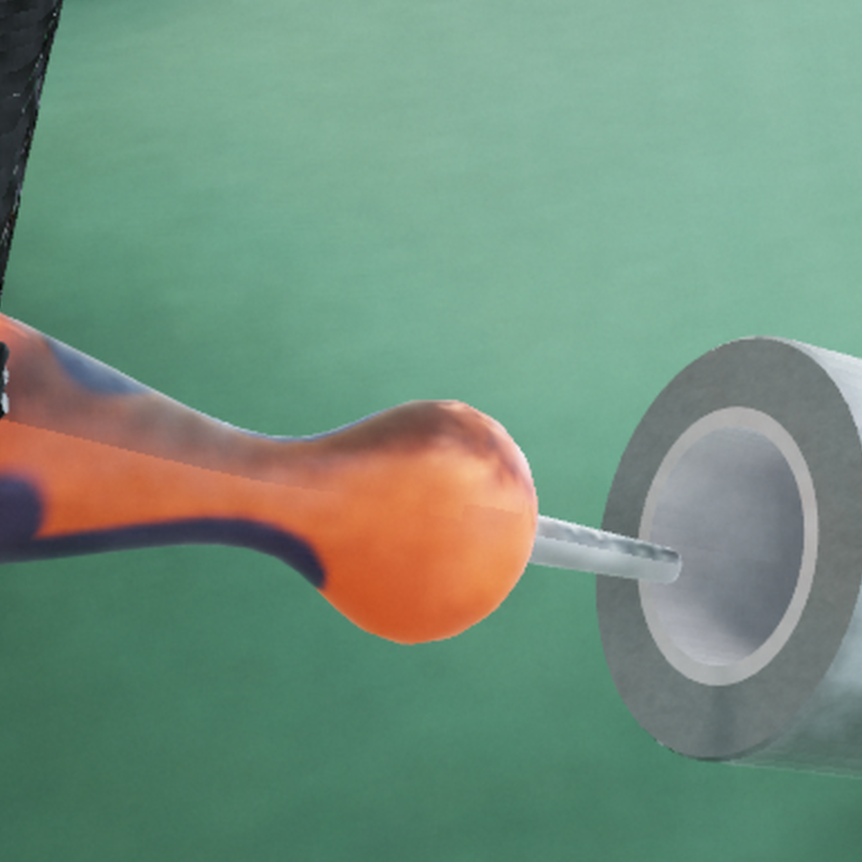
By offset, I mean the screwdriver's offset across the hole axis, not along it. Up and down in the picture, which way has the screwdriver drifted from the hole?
Down

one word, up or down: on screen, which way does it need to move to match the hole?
up

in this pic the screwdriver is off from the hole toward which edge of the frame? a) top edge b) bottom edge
b

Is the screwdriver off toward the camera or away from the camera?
toward the camera
